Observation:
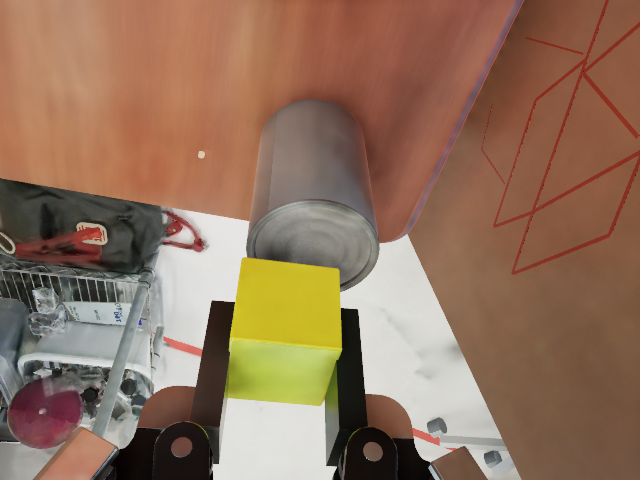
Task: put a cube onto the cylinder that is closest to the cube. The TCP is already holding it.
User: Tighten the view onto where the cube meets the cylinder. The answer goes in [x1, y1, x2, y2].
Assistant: [110, 20, 470, 380]
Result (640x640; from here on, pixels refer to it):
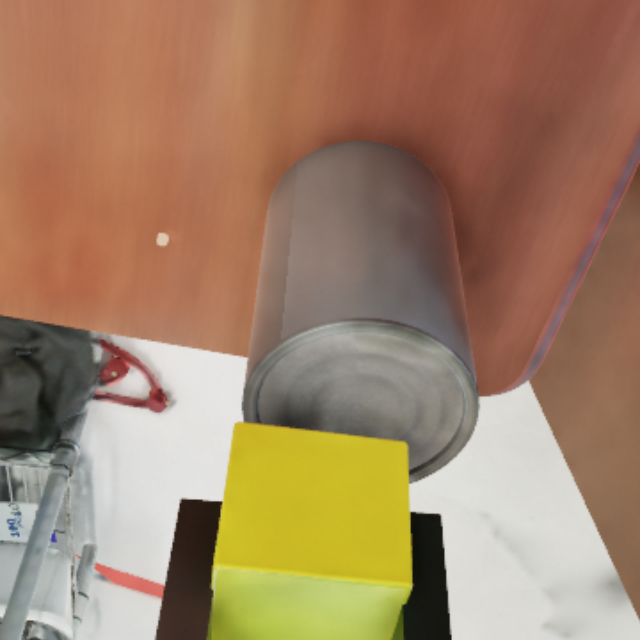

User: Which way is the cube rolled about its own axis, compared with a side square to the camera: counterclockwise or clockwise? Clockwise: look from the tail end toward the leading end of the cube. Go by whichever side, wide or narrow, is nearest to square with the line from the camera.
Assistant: Clockwise

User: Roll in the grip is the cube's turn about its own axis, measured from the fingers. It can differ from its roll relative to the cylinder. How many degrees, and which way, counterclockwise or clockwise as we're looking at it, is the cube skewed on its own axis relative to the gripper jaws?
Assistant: 2 degrees clockwise

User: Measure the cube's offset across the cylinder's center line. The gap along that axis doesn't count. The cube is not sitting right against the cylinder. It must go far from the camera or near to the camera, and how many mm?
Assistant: Near to the camera, by 5 mm.

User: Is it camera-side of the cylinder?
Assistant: No.

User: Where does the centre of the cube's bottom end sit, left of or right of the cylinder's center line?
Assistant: Left

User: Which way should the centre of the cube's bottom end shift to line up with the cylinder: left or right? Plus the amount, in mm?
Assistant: Right, 9 mm

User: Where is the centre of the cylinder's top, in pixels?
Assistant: (360, 411)

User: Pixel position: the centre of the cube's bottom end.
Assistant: (310, 487)

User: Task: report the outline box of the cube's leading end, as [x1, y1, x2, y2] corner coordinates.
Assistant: [222, 418, 408, 546]

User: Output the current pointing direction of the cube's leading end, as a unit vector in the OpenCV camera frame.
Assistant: [0.00, -0.70, 0.71]

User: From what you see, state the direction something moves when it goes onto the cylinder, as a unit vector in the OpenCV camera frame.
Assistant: [-0.01, -0.68, 0.73]

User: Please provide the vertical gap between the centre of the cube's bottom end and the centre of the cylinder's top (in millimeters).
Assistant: 14 mm

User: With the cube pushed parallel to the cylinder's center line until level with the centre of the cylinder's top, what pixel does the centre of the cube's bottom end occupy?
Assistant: (313, 432)

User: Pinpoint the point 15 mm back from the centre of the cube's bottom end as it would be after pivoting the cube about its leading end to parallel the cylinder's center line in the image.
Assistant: (307, 556)
